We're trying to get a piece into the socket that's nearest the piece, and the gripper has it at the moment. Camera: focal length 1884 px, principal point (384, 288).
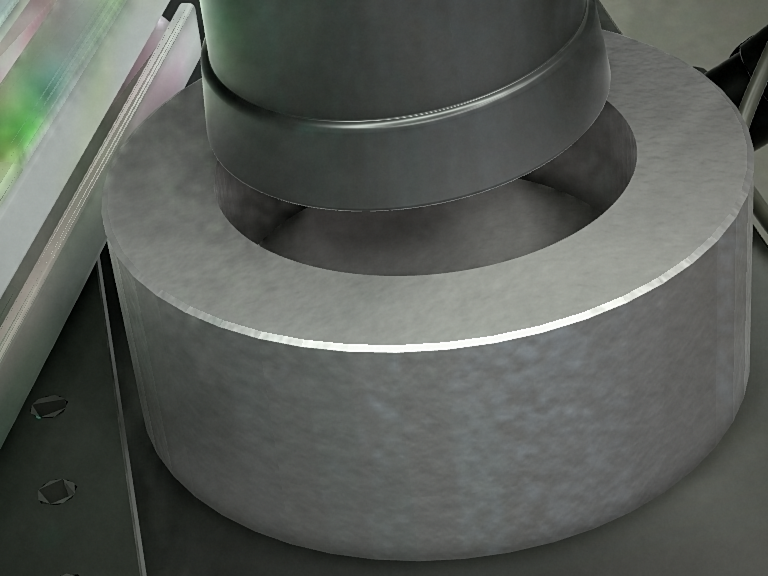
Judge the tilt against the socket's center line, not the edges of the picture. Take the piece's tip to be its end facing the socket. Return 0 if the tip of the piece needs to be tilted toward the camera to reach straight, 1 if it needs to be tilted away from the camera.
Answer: 0

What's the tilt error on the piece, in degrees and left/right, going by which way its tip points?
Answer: 3° right

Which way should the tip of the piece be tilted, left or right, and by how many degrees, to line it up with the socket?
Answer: Left, 3 degrees

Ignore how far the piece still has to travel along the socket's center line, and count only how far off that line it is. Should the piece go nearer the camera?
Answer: Yes

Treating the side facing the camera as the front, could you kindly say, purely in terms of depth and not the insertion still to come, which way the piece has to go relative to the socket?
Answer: Toward the front

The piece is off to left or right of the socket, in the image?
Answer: Left

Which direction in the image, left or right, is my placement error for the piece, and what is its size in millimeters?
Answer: Left, 2 mm
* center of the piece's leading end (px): (407, 96)
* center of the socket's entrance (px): (423, 156)
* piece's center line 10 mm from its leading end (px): (399, 49)
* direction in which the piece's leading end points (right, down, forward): [0.15, 0.80, 0.59]
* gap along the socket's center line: 9 mm
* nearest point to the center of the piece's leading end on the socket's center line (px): (419, 113)
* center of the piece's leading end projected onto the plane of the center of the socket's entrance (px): (411, 139)
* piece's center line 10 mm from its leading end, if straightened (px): (402, 48)
